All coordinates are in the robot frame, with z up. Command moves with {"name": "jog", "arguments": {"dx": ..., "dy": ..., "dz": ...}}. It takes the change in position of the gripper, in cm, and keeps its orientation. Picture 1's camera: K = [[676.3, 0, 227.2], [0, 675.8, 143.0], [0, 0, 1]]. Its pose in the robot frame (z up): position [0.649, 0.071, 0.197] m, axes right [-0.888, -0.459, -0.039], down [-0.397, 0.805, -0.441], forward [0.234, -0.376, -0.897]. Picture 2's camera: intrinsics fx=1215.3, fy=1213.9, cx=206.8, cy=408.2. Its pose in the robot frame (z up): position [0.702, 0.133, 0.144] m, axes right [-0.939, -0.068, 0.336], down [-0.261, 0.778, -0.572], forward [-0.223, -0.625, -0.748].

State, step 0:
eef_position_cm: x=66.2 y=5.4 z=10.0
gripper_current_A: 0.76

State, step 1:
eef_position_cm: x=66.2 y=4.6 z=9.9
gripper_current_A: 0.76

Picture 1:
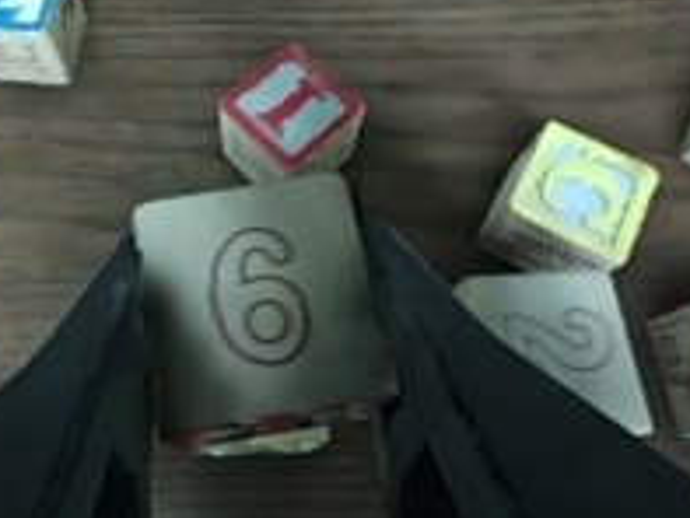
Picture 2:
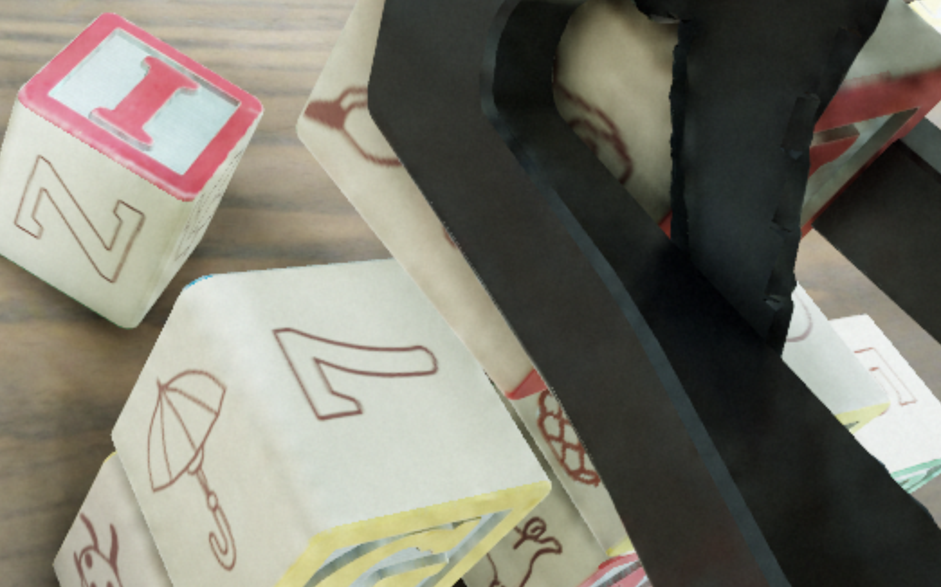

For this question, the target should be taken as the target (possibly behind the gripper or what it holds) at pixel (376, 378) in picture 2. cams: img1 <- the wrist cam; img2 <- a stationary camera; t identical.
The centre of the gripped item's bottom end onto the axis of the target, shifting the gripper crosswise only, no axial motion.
{"name": "jog", "arguments": {"dx": 0.2, "dy": 0.1, "dz": 0.0}}
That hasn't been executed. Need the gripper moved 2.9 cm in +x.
{"name": "jog", "arguments": {"dx": 2.9, "dy": 0.0, "dz": 0.0}}
